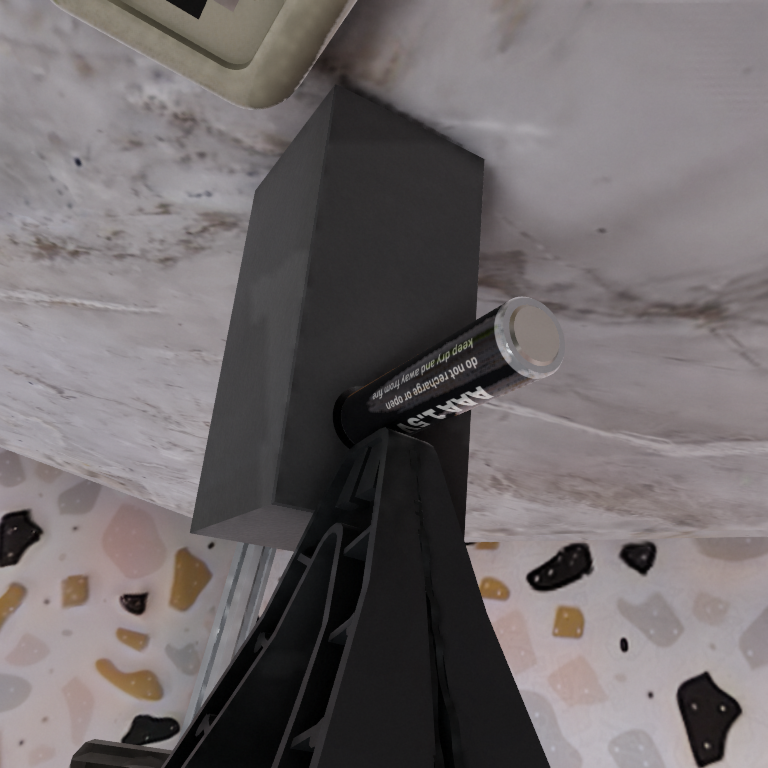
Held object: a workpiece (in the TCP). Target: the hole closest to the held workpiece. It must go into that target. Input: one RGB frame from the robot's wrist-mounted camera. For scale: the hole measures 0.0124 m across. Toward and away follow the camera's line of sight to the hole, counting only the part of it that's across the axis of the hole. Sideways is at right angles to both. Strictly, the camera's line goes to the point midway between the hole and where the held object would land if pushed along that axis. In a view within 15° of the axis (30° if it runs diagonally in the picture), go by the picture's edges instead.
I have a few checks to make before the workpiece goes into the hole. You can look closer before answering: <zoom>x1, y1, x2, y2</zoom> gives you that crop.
<zoom>260, 260, 540, 540</zoom>
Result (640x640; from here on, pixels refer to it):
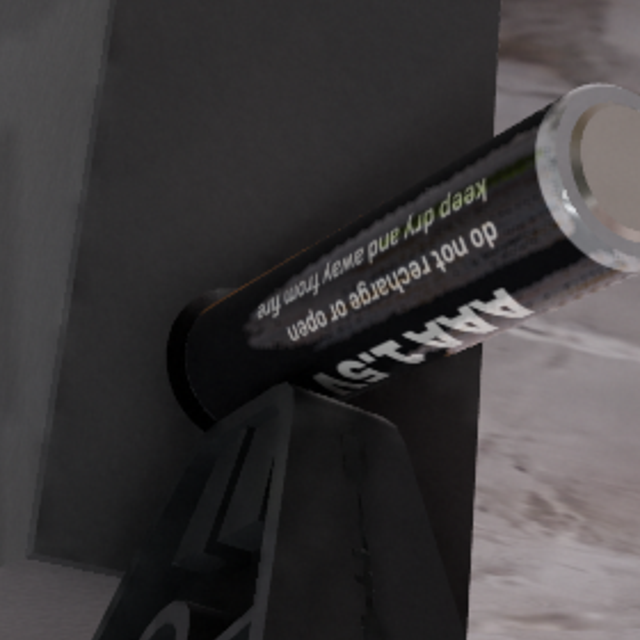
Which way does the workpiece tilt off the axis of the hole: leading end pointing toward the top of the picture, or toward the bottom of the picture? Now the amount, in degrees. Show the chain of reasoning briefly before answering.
Leading end at [235, 371]
30 mm back along its center line: [470, 251]
If it were straight, that would be at [476, 258]
The difference has a component of 8.8 px toward the top of the picture
At about 16.51 px/mm, that's 8.8 / 16.51 = 0.5 mm
Its back end leans asin(0.5 / 30) = 1° that way, so its leading end points toward the bottom of the picture
Answer: down, 1 degree
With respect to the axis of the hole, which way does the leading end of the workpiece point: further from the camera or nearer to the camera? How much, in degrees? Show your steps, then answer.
If it were straight, the workpiece would be seen about 33° from end-on
It's seen about 32° from end-on
Its back end leans 33 - 32 = 1° nearer to the camera, so its leading end points further from the camera
Answer: further, 1 degree
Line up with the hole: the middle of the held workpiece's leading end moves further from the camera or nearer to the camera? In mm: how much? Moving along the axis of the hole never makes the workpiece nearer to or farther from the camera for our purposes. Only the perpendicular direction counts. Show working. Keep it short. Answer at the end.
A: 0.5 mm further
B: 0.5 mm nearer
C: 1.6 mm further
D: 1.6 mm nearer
Leading end at [235, 371], hole at [238, 366]
Gap along the axis ≈ 1.8 mm
Pushed straight in, it lands at [224, 376]
Its miss has a component of 17.7 px nearer to the camera
Scale that way ≈ 11.06 px/mm
Offset = 17.7 / 11.06 = 1.6 mm
Answer: C
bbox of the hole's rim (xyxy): [166, 288, 307, 445]
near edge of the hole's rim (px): [174, 396]
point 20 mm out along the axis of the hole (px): [384, 297]
